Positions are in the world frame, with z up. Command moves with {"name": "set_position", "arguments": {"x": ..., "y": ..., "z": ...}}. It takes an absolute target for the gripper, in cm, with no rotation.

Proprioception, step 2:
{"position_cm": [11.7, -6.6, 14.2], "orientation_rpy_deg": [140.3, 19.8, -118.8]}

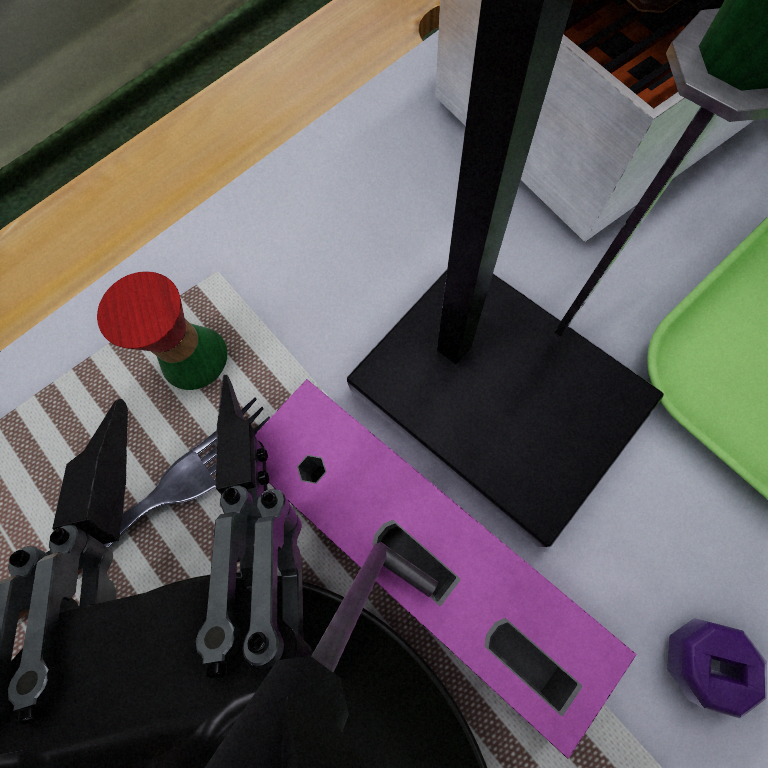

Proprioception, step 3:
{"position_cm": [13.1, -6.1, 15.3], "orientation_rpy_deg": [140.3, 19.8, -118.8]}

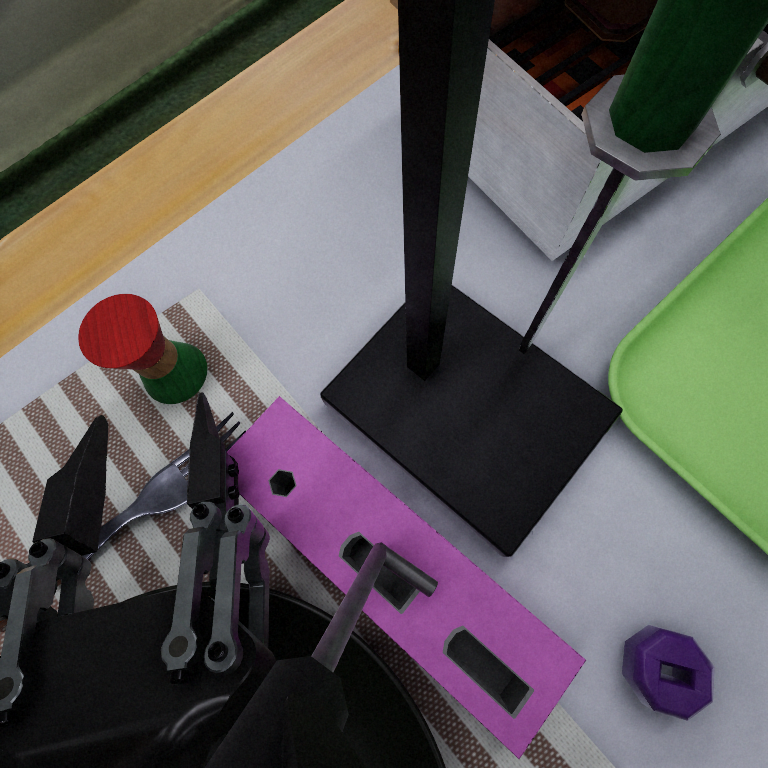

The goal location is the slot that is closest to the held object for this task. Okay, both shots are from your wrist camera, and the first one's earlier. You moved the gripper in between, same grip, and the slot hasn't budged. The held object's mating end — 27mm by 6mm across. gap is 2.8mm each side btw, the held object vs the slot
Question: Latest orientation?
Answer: [140.3, 19.8, -118.8]

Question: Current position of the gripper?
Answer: [13.1, -6.1, 15.3]
